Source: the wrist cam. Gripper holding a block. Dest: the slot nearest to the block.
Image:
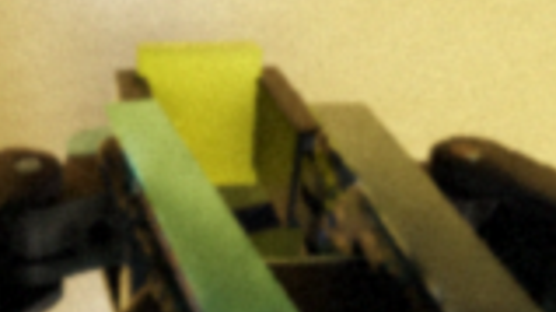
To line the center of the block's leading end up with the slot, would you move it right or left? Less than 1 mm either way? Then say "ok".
Right
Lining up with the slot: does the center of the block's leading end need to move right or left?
Right
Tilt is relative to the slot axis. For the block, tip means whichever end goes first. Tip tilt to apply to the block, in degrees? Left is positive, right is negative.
-8.9°
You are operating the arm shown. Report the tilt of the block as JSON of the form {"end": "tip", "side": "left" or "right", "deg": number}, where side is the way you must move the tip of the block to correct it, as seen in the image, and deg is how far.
{"end": "tip", "side": "right", "deg": 8.9}
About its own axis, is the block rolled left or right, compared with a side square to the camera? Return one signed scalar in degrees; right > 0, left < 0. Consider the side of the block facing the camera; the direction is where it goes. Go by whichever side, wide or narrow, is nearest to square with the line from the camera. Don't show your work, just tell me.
+5.9
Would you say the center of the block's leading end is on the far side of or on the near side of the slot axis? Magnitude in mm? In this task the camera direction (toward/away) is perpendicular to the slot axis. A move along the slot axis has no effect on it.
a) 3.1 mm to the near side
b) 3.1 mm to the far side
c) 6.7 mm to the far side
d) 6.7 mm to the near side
a
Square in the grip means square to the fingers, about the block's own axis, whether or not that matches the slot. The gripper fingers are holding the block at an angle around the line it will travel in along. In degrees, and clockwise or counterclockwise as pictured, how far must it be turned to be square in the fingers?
5.2 degrees, counterclockwise
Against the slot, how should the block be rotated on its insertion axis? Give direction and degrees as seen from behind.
Anticlockwise 10.8°
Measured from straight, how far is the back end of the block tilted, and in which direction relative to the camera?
4.7°, away from the camera
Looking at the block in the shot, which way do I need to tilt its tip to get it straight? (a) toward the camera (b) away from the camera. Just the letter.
b
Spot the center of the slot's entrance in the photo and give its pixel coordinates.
[267, 215]
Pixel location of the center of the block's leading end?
[193, 177]
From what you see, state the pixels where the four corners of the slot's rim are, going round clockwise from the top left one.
[203, 218], [311, 193], [335, 213], [219, 240]
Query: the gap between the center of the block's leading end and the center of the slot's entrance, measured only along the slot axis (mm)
13.5 mm
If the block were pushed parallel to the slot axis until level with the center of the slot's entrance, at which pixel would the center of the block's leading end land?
[201, 227]
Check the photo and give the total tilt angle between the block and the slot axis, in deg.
10.0 degrees
